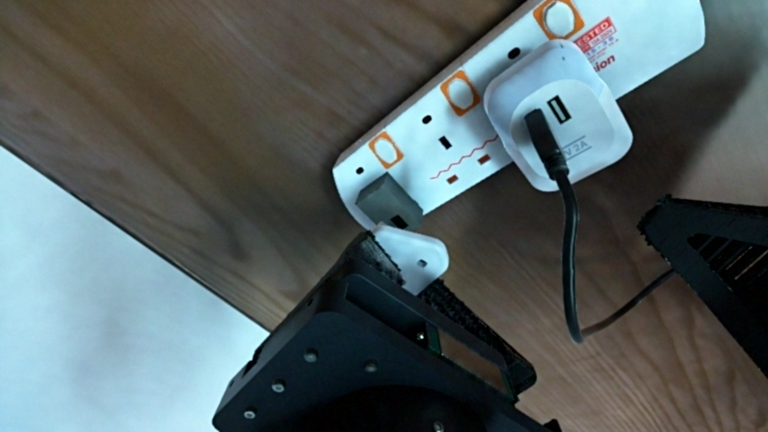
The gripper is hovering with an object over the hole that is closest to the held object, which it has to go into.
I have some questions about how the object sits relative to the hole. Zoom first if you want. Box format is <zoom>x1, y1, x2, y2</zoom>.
<zoom>330, 160, 430, 260</zoom>
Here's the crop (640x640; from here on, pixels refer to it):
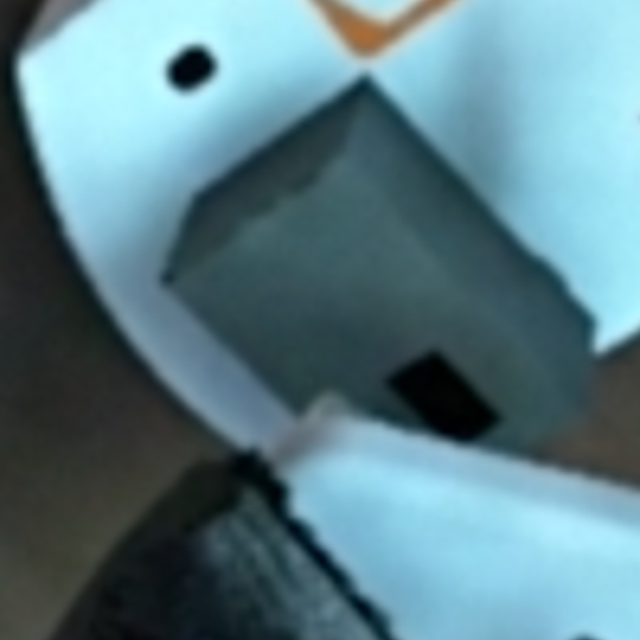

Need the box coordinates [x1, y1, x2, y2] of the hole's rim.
[382, 347, 506, 451]

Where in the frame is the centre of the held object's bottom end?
(353, 416)

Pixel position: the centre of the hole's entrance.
(444, 400)

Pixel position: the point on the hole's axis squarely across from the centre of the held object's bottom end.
(428, 476)

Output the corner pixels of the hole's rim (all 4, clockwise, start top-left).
(382, 380), (435, 347), (506, 421), (453, 451)

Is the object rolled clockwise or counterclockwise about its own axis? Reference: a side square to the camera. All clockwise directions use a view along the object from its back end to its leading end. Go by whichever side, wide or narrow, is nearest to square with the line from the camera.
Clockwise

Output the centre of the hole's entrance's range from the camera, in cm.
22.8 cm

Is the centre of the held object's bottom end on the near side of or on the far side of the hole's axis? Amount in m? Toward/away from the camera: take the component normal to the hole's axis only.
Near side, 0.005 m

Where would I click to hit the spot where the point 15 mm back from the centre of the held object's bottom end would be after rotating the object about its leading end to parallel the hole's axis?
(326, 519)

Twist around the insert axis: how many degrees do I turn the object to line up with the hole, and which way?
14.6°, clockwise

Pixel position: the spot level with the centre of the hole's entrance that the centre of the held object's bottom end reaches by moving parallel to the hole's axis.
(372, 341)

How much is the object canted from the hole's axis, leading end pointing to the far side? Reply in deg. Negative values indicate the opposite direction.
1.0

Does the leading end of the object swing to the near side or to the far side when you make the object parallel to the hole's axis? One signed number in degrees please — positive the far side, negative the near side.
-1.0

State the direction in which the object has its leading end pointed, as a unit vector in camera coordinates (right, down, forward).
[0.15, -0.57, 0.81]

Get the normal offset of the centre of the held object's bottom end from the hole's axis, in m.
0.010 m
